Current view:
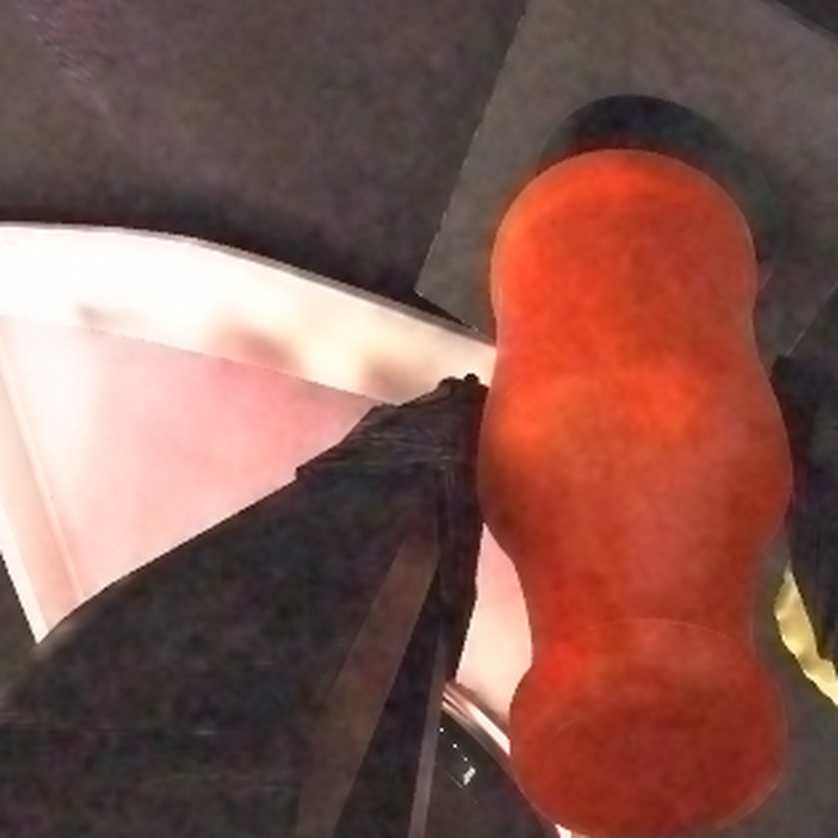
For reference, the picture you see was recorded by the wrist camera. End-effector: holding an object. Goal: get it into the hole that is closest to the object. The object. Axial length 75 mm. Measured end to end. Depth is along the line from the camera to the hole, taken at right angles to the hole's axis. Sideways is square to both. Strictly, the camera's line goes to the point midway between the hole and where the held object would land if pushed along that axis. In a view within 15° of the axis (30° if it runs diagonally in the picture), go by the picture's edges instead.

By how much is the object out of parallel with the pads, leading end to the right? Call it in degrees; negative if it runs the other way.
+2
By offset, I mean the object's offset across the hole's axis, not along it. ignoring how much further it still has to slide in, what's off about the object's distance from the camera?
it's too far
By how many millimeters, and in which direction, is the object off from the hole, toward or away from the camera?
0.7 mm away from the camera
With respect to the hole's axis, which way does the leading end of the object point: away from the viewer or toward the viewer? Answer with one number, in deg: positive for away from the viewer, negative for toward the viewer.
+13
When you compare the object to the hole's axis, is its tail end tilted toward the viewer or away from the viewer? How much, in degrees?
13 deg toward
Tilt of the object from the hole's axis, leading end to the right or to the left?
left
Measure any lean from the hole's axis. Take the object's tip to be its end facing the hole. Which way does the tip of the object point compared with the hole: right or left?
Left
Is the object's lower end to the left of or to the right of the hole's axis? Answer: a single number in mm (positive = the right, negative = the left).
0.0
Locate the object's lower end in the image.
(622, 256)
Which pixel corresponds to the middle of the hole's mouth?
(653, 216)
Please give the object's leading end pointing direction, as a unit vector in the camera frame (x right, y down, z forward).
[0.04, -0.61, 0.79]
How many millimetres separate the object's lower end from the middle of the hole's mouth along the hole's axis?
9.1 mm
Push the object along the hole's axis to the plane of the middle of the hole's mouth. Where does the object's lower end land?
(650, 219)
